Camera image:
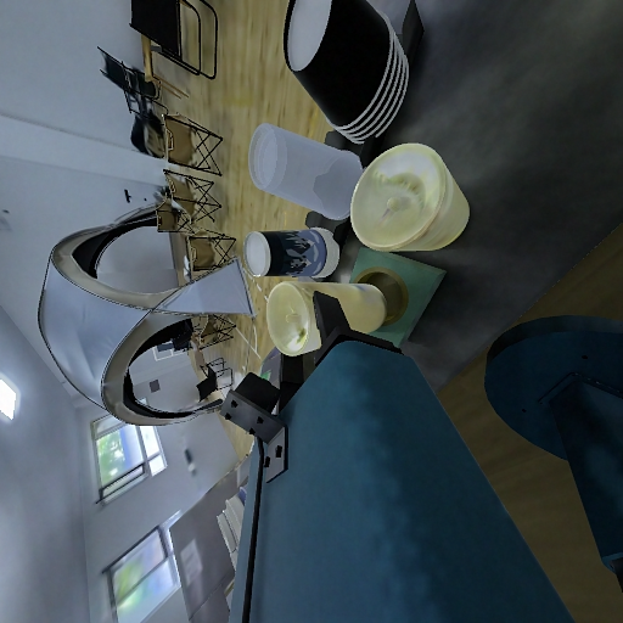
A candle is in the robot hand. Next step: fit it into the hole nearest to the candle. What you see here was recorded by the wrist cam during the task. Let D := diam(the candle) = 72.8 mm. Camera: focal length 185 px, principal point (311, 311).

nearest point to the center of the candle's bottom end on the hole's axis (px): (373, 298)
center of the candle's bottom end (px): (364, 308)

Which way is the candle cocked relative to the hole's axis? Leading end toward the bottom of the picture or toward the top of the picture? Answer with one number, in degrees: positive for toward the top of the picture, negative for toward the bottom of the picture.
-8.6

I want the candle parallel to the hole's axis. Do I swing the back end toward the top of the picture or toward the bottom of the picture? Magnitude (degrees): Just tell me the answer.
8.6° down
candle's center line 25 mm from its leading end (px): (354, 309)

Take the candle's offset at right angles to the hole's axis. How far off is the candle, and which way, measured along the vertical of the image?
7.9 mm toward the bottom

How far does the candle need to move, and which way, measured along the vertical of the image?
7.9 mm toward the top

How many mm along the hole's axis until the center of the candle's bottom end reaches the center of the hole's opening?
Hard to tell from this far: about 5 to 34 mm. A closer look would help.
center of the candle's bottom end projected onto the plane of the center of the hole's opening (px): (366, 307)
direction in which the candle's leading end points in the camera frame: [0.72, -0.08, 0.69]
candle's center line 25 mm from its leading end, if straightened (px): (355, 312)
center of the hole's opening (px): (376, 297)

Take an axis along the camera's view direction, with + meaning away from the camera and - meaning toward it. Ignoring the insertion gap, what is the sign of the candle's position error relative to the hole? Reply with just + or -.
+

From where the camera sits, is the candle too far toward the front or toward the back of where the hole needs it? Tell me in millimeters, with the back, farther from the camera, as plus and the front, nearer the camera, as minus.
+20.5 mm
